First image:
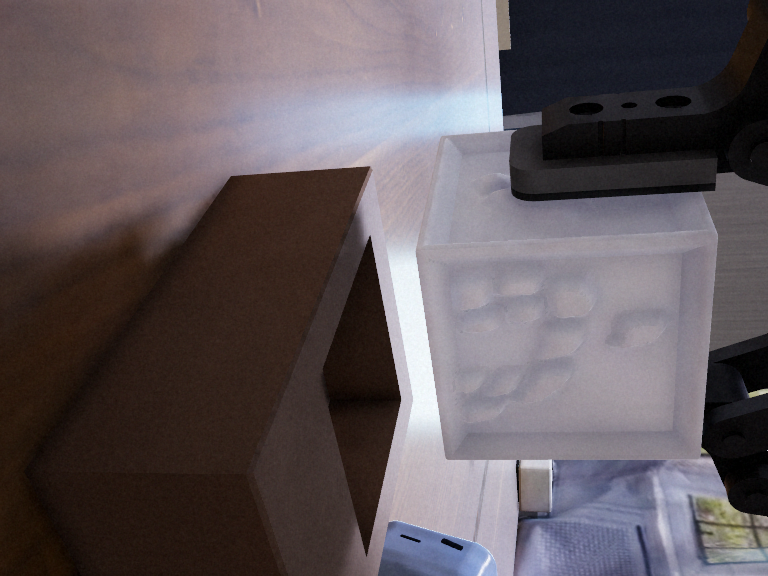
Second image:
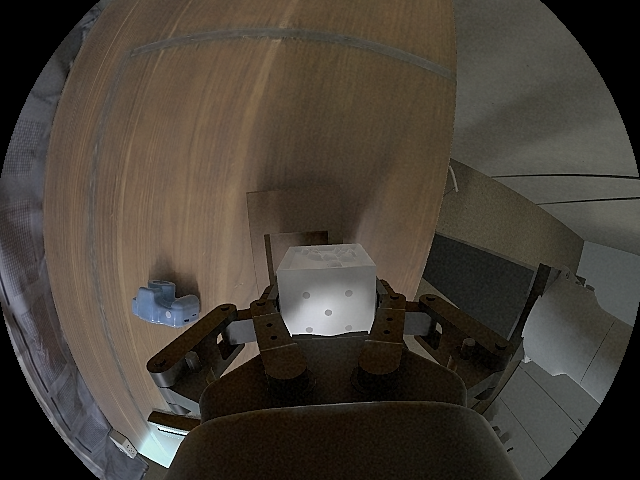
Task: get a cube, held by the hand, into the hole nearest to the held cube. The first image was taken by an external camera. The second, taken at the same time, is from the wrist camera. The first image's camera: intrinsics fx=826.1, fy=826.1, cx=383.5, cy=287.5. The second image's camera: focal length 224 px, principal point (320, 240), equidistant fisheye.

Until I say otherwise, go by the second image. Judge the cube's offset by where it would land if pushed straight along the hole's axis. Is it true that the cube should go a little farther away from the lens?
No

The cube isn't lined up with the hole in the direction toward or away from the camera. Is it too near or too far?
Too far

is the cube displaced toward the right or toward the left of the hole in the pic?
toward the right

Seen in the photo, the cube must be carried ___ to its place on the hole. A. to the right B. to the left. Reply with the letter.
B
